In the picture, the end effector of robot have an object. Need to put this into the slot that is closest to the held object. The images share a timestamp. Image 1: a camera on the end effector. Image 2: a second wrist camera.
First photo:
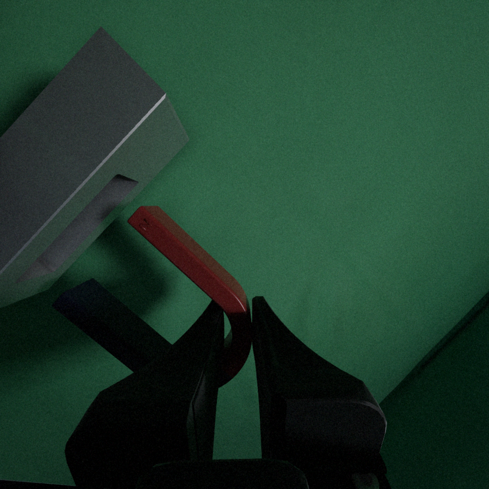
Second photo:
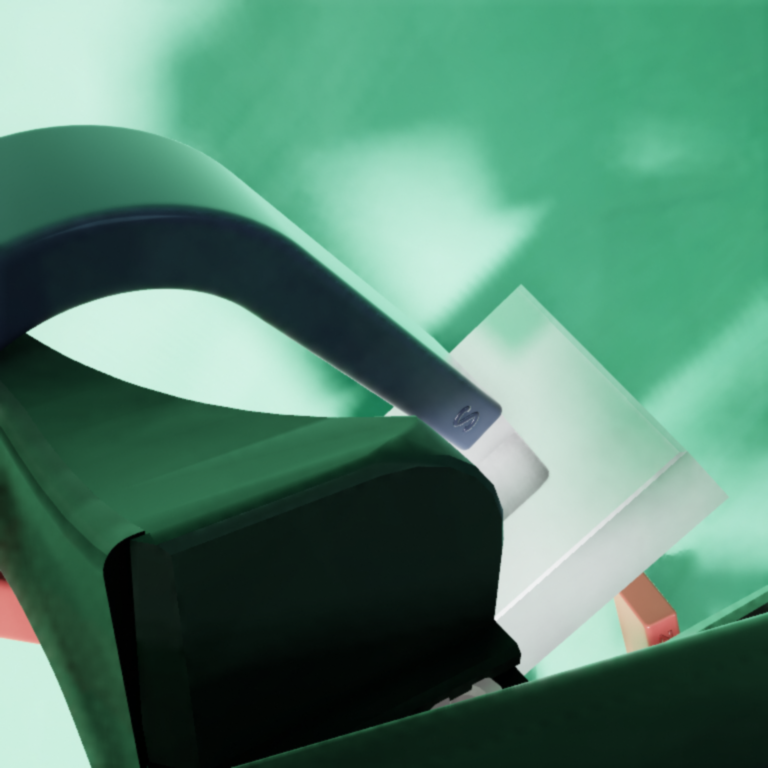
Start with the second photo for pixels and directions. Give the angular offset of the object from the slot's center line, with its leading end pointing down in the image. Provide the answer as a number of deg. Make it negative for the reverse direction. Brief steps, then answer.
Leading end at (344, 507)
10 mm back along its center line: (307, 490)
If it were straight, that would be at (307, 490)
The difference has a component of 0.4 px up in the image
At about 6.68 px/mm, that's 0.4 / 6.68 = 0.1 mm
Its tail end leans asin(0.1 / 10) = 1° that way, so its leading end points down in the image
Answer: 1

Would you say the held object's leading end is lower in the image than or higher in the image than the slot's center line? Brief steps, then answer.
Leading end at (344, 507), slot at (387, 549)
Gap along the axis ≈ 13.1 mm
Pushed straight in, it lands at (386, 526)
Its miss has a component of 21.4 px up in the image
Scale that way ≈ 5.96 px/mm
Offset = 21.4 / 5.96 = 3.6 mm
Answer: higher

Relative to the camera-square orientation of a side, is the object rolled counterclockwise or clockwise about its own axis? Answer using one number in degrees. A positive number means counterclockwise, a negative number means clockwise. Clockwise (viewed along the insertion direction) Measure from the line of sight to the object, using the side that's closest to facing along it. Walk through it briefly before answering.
Across its leading end, its midline runs from (224, 634) to (469, 373)
Square to the camera, that would run from (265, 680) to (418, 342)
So it's rolled about 24° clockwise
Answer: -24

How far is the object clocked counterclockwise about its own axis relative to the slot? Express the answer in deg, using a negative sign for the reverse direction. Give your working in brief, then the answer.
Across its leading end, its midline runs from (224, 634) to (469, 373)
Matched to the slot, that would run from (219, 625) to (477, 381)
So it's rolled about 4° counterclockwise
Answer: 4

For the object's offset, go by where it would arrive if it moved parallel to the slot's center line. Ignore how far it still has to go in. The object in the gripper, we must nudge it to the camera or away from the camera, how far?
To the camera, 1.9 mm.

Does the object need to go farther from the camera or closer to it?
Closer to the camera, by 1.9 mm.

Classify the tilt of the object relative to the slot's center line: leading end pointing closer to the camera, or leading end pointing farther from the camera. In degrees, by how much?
0 degrees
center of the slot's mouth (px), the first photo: (82, 228)
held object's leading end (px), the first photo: (107, 252)
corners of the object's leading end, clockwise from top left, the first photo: (140, 205), (158, 205), (81, 288), (48, 305)
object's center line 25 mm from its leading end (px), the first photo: (149, 289)
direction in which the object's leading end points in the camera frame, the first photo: [-0.71, -0.69, -0.13]
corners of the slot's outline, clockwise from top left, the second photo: (243, 613), (479, 388), (553, 475), (292, 713)
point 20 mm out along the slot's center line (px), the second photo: (318, 521)
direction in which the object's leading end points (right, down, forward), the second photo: [0.52, 0.36, 0.77]
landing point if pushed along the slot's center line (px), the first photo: (83, 231)

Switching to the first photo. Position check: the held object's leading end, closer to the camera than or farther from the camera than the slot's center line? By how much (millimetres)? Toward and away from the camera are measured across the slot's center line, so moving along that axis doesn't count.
4.0 mm farther

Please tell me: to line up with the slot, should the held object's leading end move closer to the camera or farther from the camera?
closer
